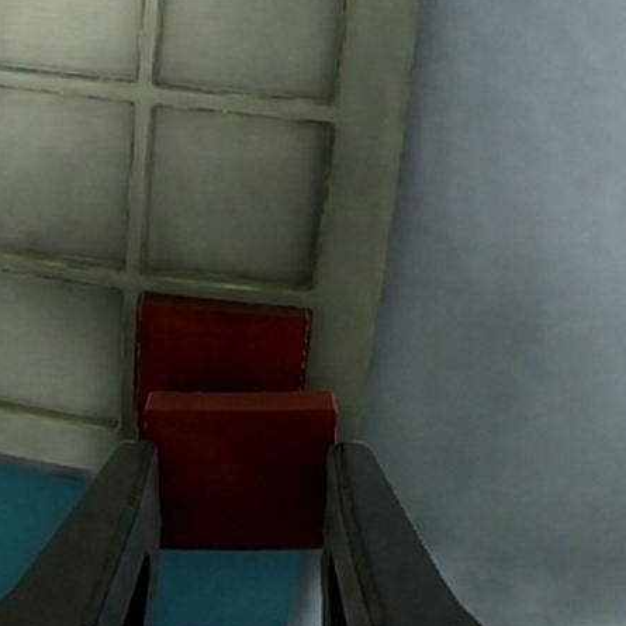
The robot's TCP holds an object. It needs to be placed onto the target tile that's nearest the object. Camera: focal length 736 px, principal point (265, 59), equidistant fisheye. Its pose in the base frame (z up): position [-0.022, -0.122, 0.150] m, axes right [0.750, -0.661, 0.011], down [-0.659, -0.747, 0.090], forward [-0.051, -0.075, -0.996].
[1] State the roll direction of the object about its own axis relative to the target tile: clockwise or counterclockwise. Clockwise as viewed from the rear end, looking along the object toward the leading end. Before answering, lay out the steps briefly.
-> Across its leading end, its midline runs from (154, 463) to (330, 462)
Matched to the target tile, that would run from (154, 457) to (330, 468)
So it's rolled about 5° counterclockwise
Final answer: counterclockwise
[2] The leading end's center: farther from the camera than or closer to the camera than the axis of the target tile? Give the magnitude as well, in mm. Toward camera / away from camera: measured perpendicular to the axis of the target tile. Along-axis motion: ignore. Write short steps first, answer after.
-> Leading end at (242, 464), target tile at (219, 384)
Gap along the axis ≈ 11.8 mm
Pushed straight on, it lands at (243, 421)
Its miss has a component of 35.7 px farther from the camera
Scale that way ≈ 5.3 px/mm
Offset = 35.7 / 5.3 = 6.7 mm
Final answer: farther, 6.7 mm
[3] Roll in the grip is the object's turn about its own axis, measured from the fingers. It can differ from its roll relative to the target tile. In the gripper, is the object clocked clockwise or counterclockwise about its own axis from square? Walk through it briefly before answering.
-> Across its leading end, its midline runs from (154, 463) to (330, 462)
Square in the fingers, that would run from (154, 460) to (330, 465)
So it's rolled about 2° counterclockwise
Final answer: counterclockwise
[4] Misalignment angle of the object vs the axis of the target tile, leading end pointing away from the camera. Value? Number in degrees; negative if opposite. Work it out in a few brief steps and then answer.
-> If it were straight, the object would be seen about 37° from end-on
It's seen about 35° from end-on
Its rear end leans 37 - 35 = 2° closer to the camera, so its leading end points farther from the camera
Final answer: 2
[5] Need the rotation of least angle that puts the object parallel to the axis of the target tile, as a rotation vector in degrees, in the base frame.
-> [1, -1, 0]
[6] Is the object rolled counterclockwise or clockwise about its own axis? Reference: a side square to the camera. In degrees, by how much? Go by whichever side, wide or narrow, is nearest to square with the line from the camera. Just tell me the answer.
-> counterclockwise, 2°
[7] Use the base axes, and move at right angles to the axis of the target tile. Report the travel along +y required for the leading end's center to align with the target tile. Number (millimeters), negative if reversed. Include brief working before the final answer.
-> Move right ≈ -4.2 mm, along [0.70, -0.71, 0.00]
Move farther from the camera ≈ -6.7 mm, along [-0.71, -0.70, 0.00]
y: -4.2 × -0.71 + -6.7 × -0.7 = 7.7 mm
Final answer: 7.7
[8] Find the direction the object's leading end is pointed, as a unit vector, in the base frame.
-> [-0.03, -0.02, -1.00]
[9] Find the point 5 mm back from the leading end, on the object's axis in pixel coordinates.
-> (241, 484)
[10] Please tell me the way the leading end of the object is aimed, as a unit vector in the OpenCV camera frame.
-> [-0.02, -0.06, 1.00]
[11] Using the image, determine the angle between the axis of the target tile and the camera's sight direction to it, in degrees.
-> 31°
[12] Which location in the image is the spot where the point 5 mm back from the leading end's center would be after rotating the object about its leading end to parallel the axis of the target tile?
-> (241, 485)
